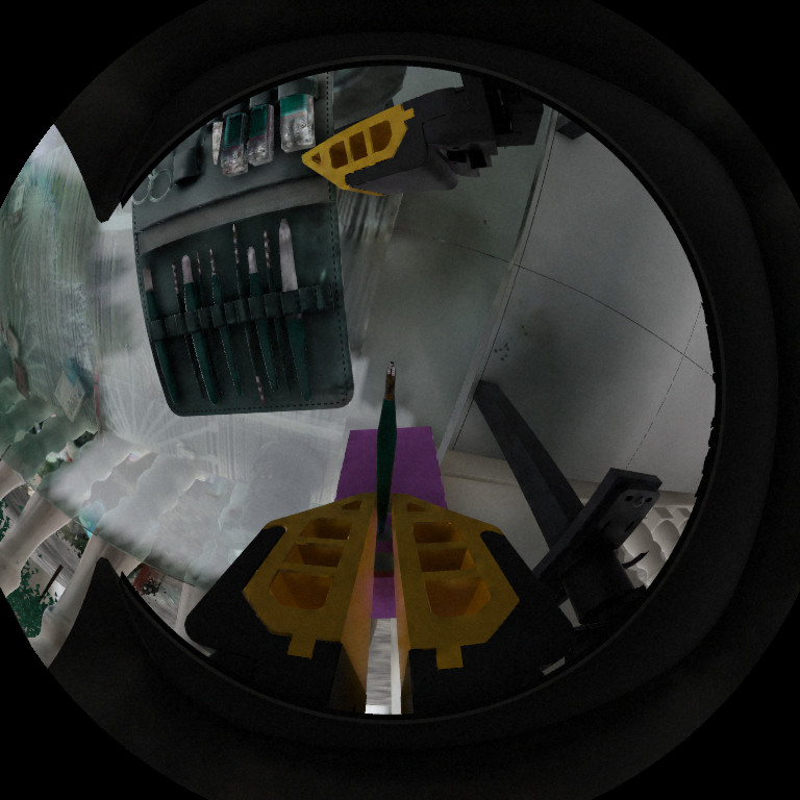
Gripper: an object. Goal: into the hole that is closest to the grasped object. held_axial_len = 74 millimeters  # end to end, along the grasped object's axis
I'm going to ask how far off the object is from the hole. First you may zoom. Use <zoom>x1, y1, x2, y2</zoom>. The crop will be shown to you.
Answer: <zoom>290, 450, 420, 580</zoom>
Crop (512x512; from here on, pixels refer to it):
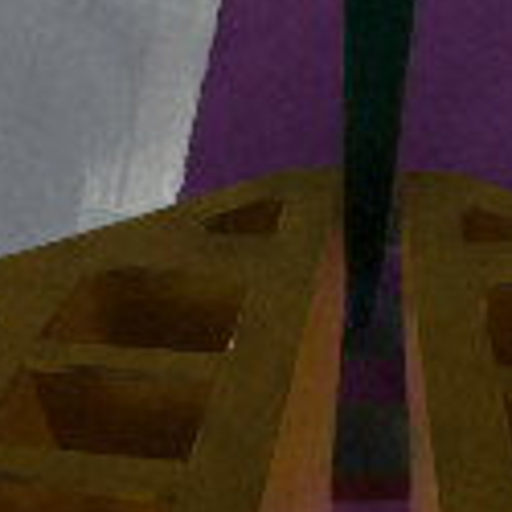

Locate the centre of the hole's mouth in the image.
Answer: (364, 324)

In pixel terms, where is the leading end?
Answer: (360, 325)

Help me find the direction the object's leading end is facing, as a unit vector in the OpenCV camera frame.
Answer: [-0.08, 0.78, 0.63]

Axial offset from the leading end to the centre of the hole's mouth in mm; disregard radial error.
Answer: 2.2 mm

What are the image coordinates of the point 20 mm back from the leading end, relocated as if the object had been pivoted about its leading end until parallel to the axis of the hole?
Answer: (339, 177)

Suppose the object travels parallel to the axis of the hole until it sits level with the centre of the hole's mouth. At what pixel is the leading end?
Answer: (362, 339)

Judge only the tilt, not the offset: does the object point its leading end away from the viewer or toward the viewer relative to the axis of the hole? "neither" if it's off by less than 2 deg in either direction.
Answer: away

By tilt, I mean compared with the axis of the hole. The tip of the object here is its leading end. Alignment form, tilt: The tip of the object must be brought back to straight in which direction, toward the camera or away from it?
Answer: The tip must be brought back 14° toward the camera.

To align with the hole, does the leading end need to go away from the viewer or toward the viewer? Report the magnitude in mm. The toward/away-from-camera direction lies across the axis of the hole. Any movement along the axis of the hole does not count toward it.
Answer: away, 1.8 mm

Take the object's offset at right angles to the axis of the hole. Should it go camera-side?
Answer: No.

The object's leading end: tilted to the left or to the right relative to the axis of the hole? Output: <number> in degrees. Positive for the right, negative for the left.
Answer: -5

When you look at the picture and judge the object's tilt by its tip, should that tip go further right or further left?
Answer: The tip should go further right.
